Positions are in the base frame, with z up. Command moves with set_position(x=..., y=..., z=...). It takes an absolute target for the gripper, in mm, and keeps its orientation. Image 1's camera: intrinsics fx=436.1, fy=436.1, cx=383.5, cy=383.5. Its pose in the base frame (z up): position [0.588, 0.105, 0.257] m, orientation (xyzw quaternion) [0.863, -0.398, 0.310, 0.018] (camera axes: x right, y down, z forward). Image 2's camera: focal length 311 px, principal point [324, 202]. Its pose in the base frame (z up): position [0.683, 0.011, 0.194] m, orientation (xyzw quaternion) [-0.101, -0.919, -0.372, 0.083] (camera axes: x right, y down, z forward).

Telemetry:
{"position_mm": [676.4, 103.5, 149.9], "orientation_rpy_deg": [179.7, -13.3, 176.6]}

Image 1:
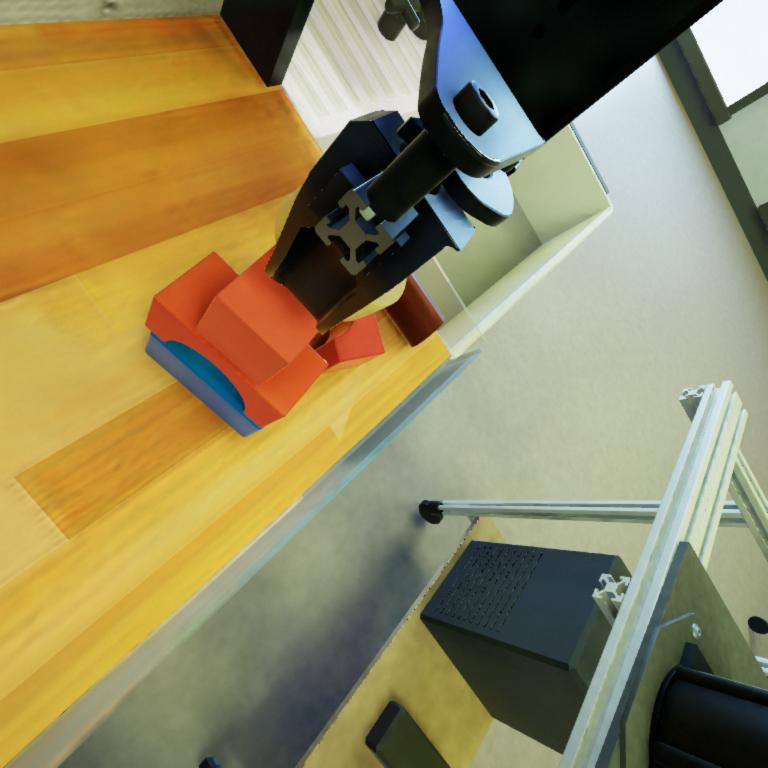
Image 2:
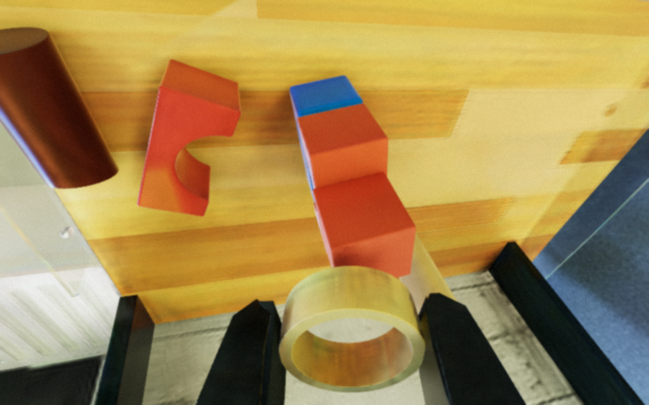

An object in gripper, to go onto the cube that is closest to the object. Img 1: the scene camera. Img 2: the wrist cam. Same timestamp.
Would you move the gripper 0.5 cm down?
set_position(x=676.4, y=103.5, z=144.9)
